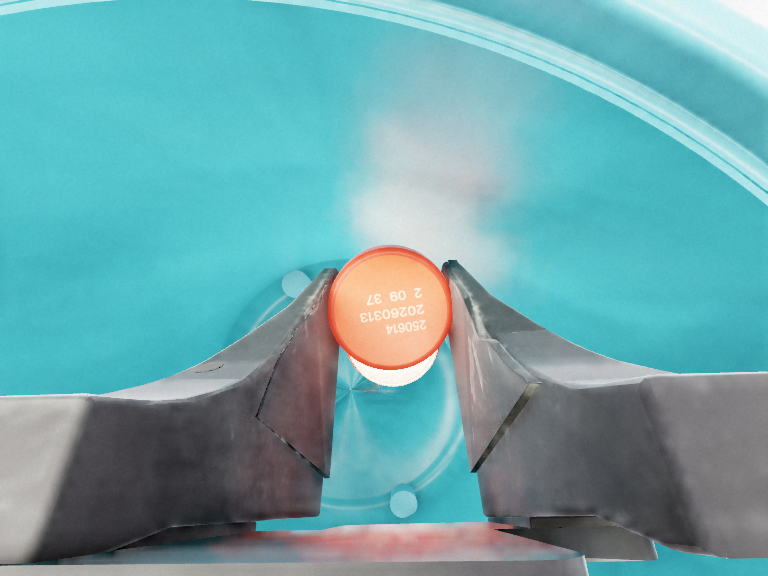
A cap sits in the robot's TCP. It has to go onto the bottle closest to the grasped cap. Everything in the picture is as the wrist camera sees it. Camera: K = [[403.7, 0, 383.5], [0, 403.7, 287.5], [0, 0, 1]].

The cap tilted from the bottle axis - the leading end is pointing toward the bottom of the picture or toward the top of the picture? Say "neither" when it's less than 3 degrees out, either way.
up

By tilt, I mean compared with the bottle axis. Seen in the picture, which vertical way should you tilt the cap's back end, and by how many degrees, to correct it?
Up, 9°

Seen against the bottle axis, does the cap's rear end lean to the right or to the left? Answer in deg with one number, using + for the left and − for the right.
0

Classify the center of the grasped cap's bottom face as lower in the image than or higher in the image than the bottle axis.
higher
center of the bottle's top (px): (393,342)
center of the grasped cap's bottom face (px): (390,303)
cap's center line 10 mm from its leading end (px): (390,310)

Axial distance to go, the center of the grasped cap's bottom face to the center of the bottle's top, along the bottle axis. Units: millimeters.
Hard to tell from nearly end-on: about 21 to 39 mm. A side view would help.
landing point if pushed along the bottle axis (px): (389,301)
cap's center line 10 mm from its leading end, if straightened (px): (390,305)
